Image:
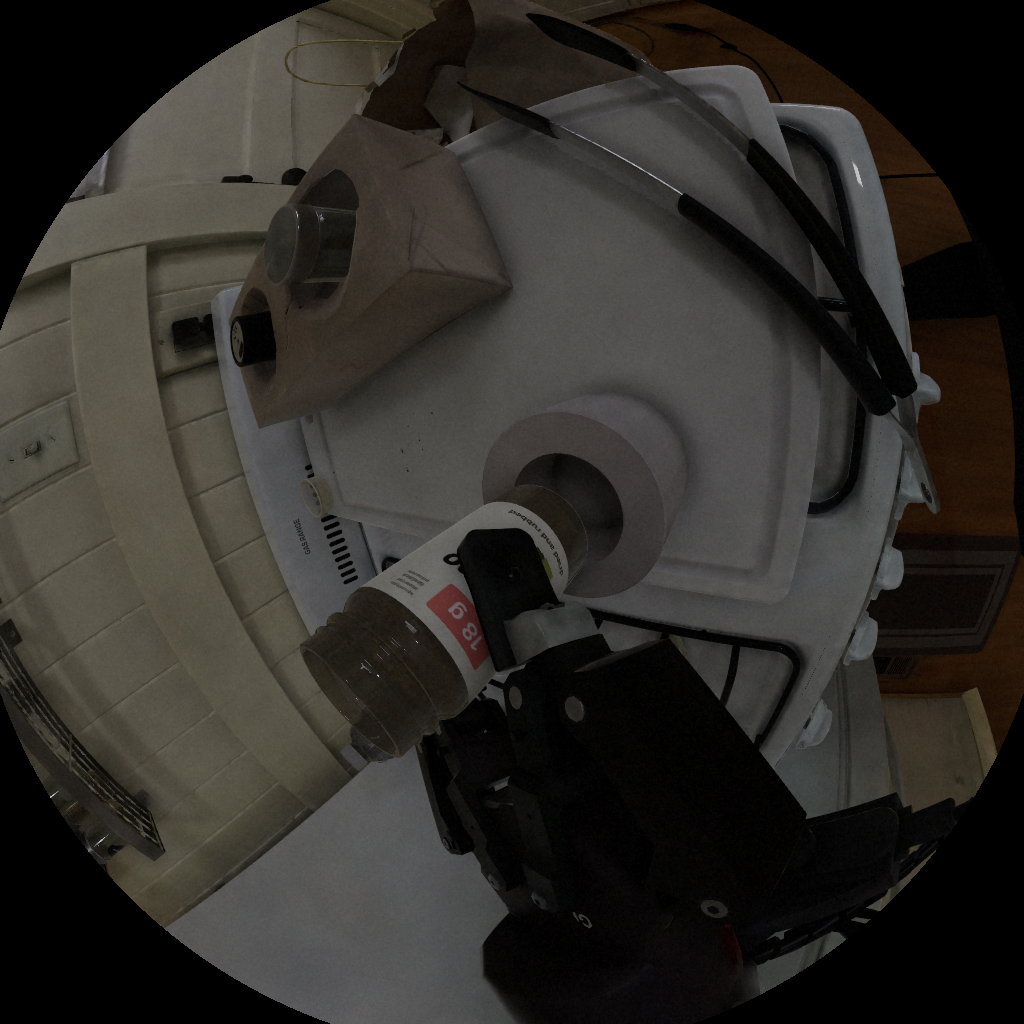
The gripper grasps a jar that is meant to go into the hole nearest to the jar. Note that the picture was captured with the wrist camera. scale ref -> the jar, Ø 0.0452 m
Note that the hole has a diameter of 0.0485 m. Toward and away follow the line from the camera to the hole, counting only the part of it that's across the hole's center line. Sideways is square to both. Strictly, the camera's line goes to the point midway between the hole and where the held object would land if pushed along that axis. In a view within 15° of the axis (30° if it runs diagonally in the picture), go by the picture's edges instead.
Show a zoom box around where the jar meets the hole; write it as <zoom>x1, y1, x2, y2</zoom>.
<zoom>310, 440, 730, 860</zoom>
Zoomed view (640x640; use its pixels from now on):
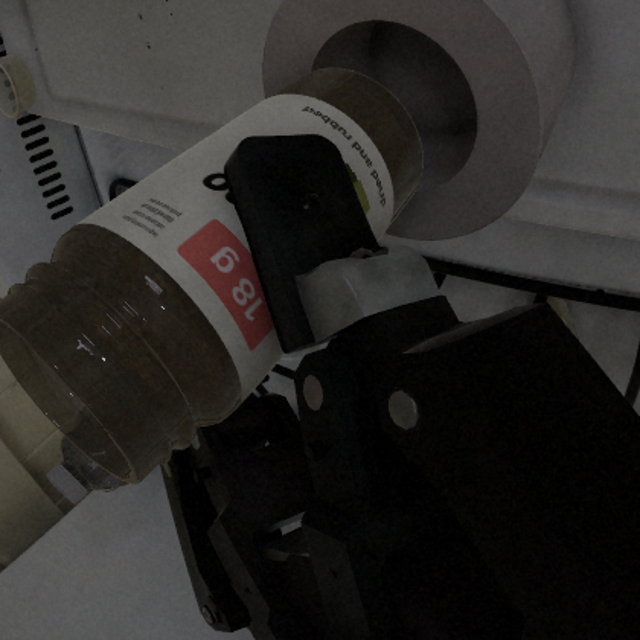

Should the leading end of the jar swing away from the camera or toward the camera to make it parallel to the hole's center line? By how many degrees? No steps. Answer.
toward, 0.1°

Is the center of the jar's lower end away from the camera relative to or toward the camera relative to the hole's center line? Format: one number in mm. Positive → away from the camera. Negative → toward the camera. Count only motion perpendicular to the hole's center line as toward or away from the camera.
+15.3

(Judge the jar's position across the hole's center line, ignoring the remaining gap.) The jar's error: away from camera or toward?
Away from the camera.

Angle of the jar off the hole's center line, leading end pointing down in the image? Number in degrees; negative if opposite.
-0.4

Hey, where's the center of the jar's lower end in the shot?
x=350, y=142

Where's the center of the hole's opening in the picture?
x=387, y=111

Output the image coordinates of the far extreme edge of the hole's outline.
x=336, y=157

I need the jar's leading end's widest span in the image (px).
160 px

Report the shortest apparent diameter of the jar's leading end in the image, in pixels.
122 px

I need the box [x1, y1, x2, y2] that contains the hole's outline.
[308, 20, 476, 191]

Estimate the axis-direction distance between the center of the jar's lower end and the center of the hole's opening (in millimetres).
1.5 mm

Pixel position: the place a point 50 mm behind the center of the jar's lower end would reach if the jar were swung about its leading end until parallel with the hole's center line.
x=236, y=243

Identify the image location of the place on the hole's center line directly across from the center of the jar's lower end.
x=385, y=113

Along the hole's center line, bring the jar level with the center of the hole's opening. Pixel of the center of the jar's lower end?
x=353, y=139
